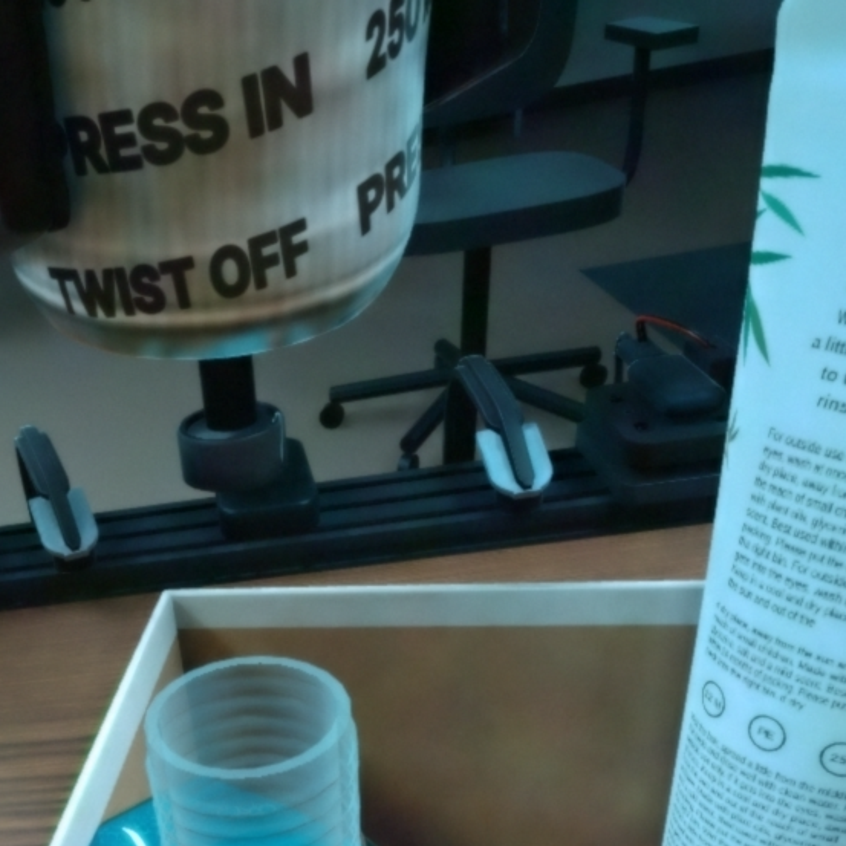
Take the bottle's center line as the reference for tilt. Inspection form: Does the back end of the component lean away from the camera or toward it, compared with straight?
The back end leans 11° toward the camera.

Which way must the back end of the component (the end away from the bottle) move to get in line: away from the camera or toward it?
Away from the camera

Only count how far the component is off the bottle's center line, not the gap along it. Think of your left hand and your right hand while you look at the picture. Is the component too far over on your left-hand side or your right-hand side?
It's too far over on the right-hand side.

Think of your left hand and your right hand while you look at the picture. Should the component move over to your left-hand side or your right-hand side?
It should move over to the left-hand side.

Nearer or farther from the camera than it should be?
nearer

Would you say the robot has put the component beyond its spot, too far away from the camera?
No

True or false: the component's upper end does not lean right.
false

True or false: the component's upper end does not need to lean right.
true
